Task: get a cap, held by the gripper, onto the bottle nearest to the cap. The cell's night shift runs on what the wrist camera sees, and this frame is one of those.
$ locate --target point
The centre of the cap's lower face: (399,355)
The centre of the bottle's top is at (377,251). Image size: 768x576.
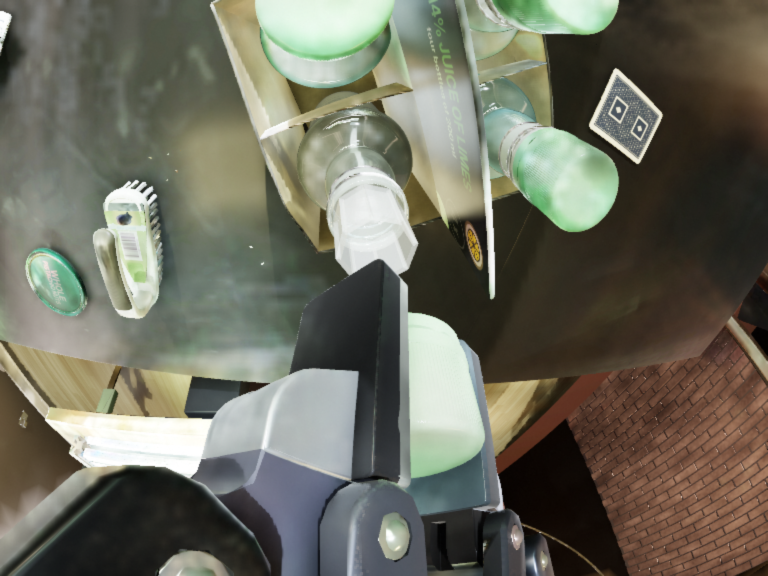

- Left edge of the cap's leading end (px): (341,365)
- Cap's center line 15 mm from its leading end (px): (407,419)
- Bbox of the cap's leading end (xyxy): [339, 311, 458, 388]
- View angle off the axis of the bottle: 34 deg
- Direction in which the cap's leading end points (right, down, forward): [-0.07, -0.63, 0.77]

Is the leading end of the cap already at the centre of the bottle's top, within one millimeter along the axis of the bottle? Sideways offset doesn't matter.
No
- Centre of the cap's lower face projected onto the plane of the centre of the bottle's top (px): (381,278)
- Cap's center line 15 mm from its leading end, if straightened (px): (415,418)

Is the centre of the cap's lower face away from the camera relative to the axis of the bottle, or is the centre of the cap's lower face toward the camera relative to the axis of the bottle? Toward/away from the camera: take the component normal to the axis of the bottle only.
Away

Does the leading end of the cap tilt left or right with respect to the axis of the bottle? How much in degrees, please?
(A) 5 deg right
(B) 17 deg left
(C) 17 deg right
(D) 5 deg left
A

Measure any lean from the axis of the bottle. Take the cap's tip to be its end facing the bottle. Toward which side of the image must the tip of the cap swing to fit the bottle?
Left
